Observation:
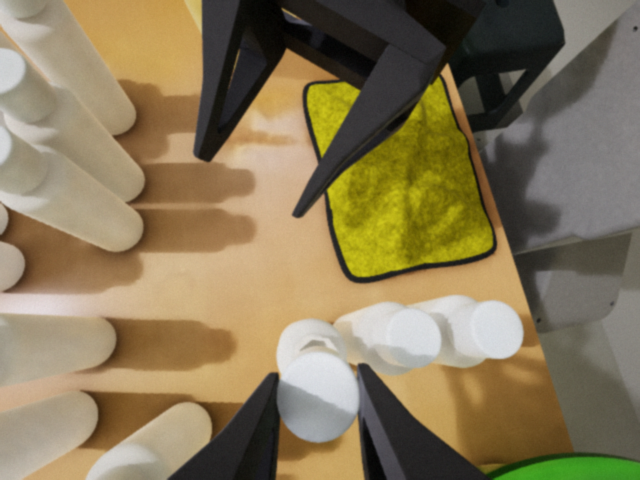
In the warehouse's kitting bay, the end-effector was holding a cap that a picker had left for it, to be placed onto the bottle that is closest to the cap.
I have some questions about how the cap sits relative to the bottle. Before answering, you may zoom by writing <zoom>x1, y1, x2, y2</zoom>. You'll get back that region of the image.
<zoom>260, 310, 390, 440</zoom>
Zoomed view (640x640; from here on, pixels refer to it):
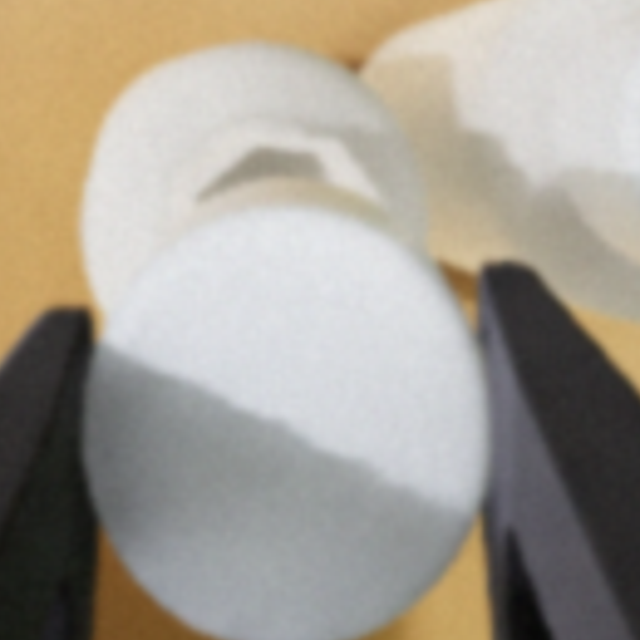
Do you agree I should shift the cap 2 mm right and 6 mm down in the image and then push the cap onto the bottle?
No. That move goes the wrong way. Swing the cap's tail end 6° right, pivoting on its leading end. Shift the cap 2 mm right and 6 mm up in the image. Then guide it straight on.
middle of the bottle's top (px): (283, 244)
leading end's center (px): (288, 360)
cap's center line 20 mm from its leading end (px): (288, 416)
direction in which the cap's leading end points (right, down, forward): [0.00, 0.24, 0.97]
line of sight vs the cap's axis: 9°
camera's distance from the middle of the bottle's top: 15.6 cm
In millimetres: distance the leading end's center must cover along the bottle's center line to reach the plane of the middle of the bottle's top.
Unclear from nearly end-on: roughly 15 to 32 mm. A look from the side would settle it.
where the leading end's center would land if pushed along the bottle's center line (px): (259, 311)
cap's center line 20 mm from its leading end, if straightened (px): (321, 413)
